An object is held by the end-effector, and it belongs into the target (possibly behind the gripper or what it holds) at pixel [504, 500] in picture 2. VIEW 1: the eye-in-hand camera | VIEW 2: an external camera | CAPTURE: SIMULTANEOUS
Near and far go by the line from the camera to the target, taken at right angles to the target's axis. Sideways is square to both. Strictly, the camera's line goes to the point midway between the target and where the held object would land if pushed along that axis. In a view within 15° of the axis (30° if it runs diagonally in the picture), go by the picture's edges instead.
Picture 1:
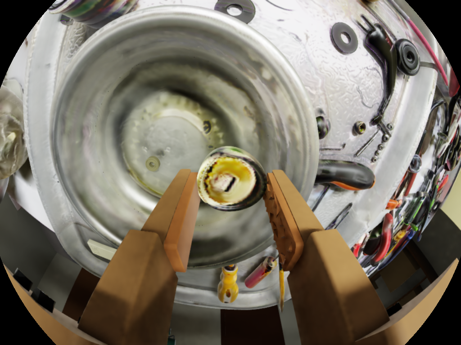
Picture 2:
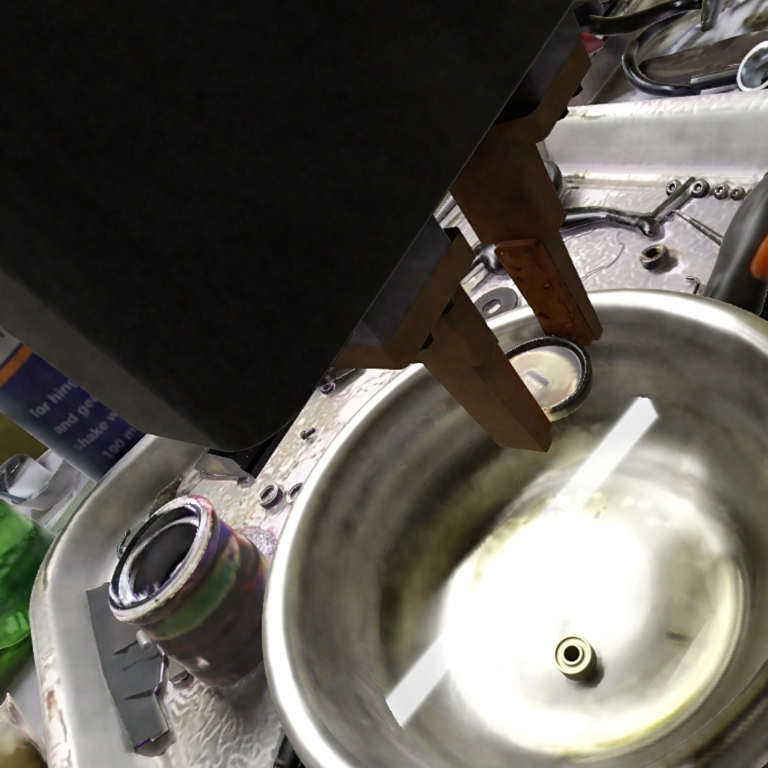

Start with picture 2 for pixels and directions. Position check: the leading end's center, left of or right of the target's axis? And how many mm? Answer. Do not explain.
23 mm right

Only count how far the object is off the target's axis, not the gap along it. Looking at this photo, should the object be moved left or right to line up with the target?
It should be moved left.

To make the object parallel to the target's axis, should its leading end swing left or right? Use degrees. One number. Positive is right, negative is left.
+4

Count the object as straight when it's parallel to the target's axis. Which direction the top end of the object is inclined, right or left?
It is inclined to the right.

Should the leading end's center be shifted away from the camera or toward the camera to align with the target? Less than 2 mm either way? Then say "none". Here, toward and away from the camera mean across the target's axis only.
toward

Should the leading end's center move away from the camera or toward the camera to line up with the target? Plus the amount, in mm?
23 mm toward

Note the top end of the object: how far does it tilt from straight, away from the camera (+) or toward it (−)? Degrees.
-7°

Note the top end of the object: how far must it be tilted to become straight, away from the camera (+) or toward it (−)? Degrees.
7°
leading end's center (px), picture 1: [229, 178]
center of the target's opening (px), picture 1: [153, 182]
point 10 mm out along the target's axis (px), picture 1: [145, 196]
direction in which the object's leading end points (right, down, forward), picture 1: [-0.02, -0.59, 0.81]
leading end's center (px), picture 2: [538, 385]
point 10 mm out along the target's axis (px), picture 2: [485, 475]
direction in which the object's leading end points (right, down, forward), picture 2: [0.44, 0.62, 0.65]
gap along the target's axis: 3 mm
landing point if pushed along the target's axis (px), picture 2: [543, 394]
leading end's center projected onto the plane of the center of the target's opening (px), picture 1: [229, 174]

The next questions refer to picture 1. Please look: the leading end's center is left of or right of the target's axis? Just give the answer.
right

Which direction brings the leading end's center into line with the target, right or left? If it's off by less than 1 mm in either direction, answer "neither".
left
